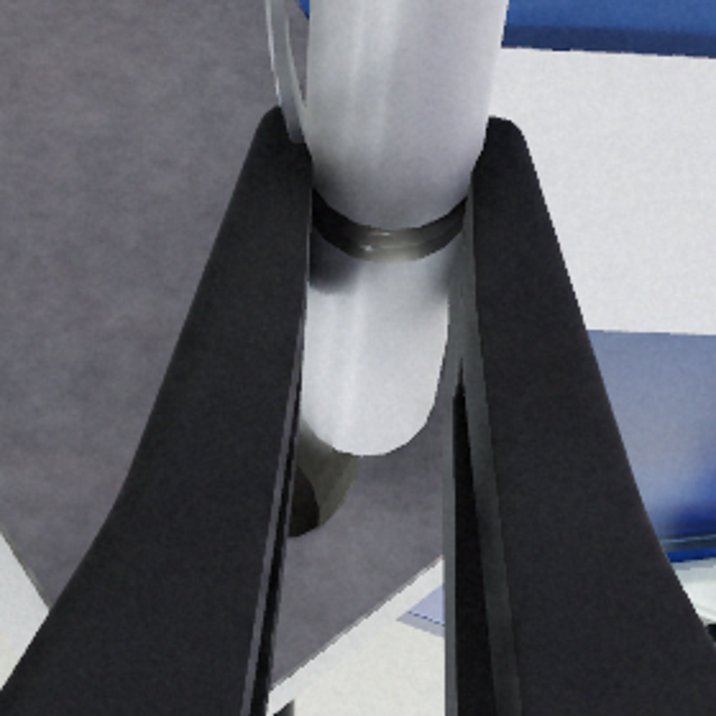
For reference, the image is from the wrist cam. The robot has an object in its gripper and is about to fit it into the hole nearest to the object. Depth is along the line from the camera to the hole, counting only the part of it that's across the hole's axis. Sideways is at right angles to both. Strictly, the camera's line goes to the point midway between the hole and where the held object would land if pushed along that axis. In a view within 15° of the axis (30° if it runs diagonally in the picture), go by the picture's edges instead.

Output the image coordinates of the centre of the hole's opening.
x=275, y=453
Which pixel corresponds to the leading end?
x=365, y=388
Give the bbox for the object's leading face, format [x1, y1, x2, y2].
[297, 322, 433, 456]
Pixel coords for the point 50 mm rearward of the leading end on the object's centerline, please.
x=394, y=84
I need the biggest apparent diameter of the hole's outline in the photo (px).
170 px
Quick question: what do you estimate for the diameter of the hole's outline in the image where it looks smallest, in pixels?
165 px
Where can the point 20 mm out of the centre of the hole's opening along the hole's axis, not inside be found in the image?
x=306, y=389
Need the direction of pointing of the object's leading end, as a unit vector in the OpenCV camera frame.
[-0.06, 0.58, 0.81]
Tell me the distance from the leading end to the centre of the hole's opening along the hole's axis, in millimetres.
20.8 mm
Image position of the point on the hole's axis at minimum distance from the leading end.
x=307, y=386
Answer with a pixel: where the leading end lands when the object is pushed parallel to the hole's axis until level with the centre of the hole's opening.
x=327, y=454
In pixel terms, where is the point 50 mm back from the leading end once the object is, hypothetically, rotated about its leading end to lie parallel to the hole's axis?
x=503, y=146
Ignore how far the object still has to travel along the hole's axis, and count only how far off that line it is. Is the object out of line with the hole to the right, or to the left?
right
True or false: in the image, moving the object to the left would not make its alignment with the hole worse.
True
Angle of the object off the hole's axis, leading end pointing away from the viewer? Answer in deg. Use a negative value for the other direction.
-1
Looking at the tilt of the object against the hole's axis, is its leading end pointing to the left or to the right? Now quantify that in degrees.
Right, 9 degrees
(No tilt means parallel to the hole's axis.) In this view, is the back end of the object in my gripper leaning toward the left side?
Yes
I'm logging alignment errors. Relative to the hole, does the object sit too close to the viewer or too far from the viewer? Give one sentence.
It sits too far from the viewer.
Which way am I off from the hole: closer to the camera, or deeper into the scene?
Deeper into the scene.
